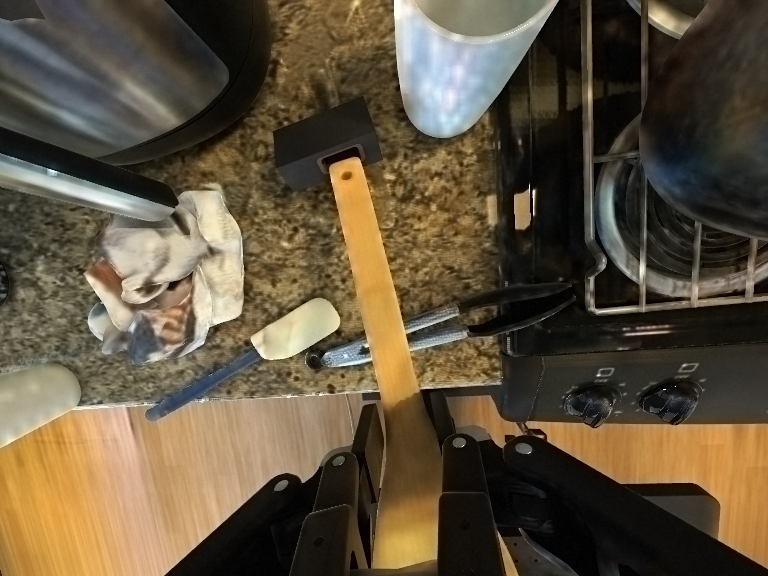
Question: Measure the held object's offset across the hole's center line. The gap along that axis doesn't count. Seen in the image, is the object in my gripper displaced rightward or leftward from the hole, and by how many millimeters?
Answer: Rightward, 2 mm
